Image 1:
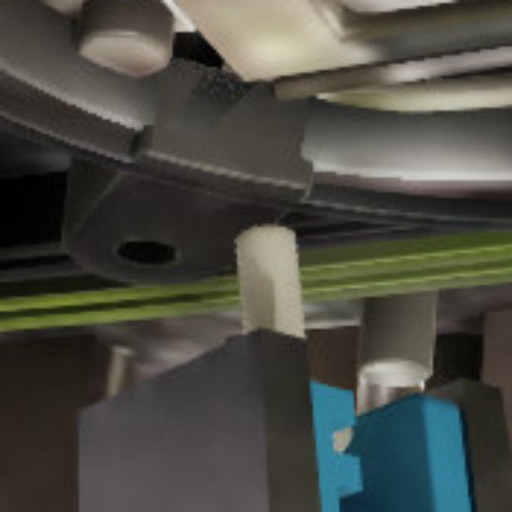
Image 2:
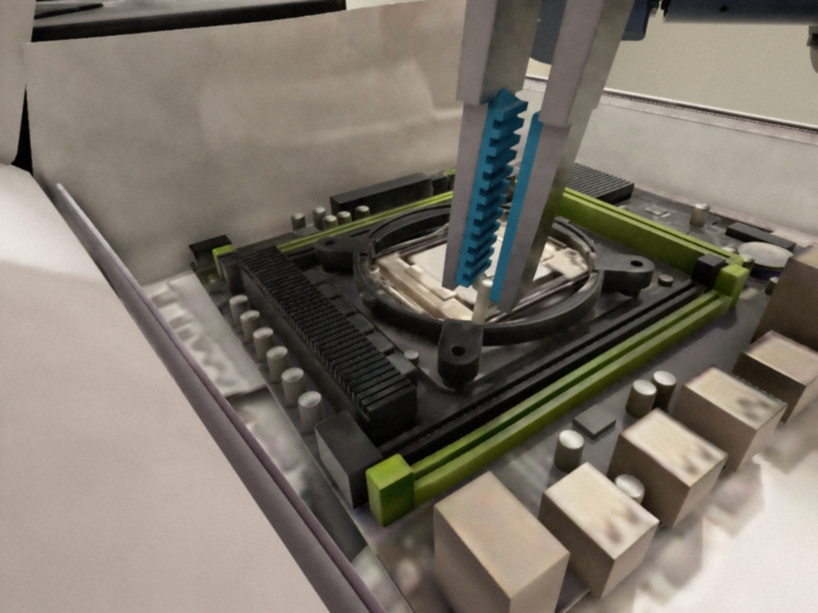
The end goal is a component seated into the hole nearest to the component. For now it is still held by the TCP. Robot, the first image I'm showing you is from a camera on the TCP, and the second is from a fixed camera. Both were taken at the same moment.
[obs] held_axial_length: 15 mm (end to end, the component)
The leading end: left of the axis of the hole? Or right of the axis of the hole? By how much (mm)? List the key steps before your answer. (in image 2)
Leading end at [477, 322], hole at [458, 350]
Gap along the axis ≈ 1.9 mm
Pushed straight in, it lands at [477, 327]
Its miss has a component of 17.4 px right
Scale that way ≈ 3.51 px/mm
Offset = 17.4 / 3.51 = 5.0 mm
Final answer: 5.0 mm right
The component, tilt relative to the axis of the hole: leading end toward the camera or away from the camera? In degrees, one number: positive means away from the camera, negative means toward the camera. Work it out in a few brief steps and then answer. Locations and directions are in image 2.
If it were straight, the component would be seen about 53° from end-on
It's seen about 56° from end-on
Its back end leans 56 - 53 = 3° away from the camera, so its leading end points toward the camera
Final answer: -3
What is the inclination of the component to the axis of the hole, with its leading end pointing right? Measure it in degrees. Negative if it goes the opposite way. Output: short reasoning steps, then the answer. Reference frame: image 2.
Leading end at [477, 322]
10 mm back along its center line: [484, 293]
If it were straight, that would be at [479, 293]
The difference has a component of 5.2 px right
At about 3.58 px/mm, that's 5.2 / 3.58 = 1.5 mm
Its back end leans asin(1.5 / 10) = 9° that way, so its leading end points left
Final answer: -9
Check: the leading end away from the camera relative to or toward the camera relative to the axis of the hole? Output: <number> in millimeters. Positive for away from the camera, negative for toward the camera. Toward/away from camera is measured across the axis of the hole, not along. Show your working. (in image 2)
Image 2: leading end at [477, 322], hole at [458, 350]
Image 1: leading end at [264, 233], hole at [147, 254]
Let g be the gap along the axis, d the offset away from image 2's camera, and s the offset to the right in image 2
s ≈ 5.0 mm
In image 2 it looks 8.5 mm out along the axis: 0.76 g + 0.64 d - 0.01 s = 8.5
In image 1 it looks -2.1 mm out along the axis: 0.92 g - 0.39 d + 0.09 s = -2.1
Solving: g = 1.9 mm, d = 11.1 mm
Final answer: 11.1
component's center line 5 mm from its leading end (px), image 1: [271, 304]
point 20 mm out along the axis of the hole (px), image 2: [460, 290]
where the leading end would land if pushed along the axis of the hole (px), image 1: [266, 206]
